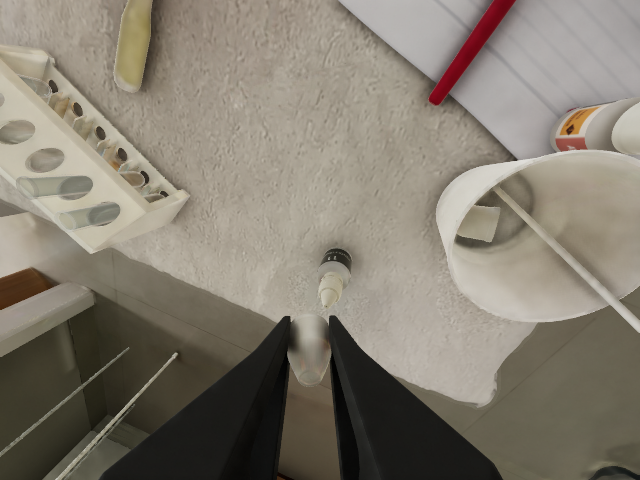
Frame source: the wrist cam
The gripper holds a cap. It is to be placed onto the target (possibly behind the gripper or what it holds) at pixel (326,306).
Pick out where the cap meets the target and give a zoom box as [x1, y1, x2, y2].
[240, 290, 360, 410]
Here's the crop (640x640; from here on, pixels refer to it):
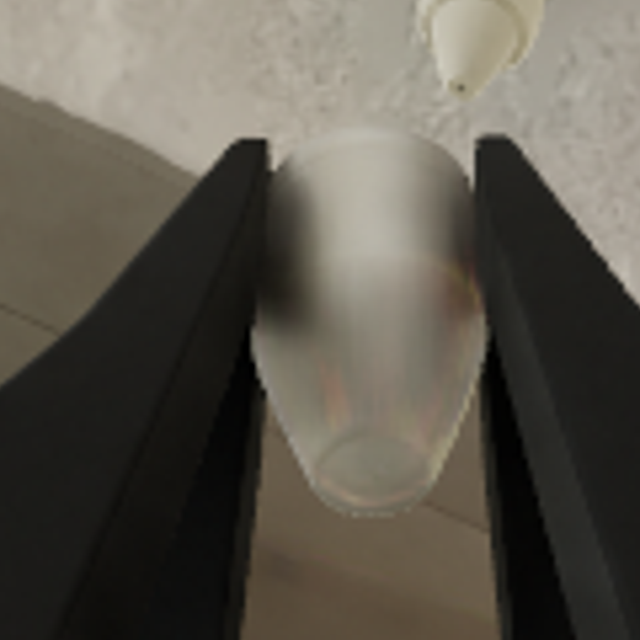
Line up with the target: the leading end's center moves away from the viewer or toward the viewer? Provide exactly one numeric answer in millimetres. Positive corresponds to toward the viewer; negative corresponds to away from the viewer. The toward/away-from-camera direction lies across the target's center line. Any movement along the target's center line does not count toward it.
3.5
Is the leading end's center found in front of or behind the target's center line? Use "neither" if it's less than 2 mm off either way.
Behind
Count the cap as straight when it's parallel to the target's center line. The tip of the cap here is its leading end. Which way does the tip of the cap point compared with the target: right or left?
Left
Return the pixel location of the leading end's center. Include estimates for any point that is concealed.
(367, 210)
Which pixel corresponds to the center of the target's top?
(460, 88)
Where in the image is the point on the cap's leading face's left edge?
(261, 193)
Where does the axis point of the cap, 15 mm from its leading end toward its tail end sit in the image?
(371, 349)
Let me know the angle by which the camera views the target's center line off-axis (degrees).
39.3
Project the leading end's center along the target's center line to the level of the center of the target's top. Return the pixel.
(406, 99)
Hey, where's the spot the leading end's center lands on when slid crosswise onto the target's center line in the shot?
(428, 200)
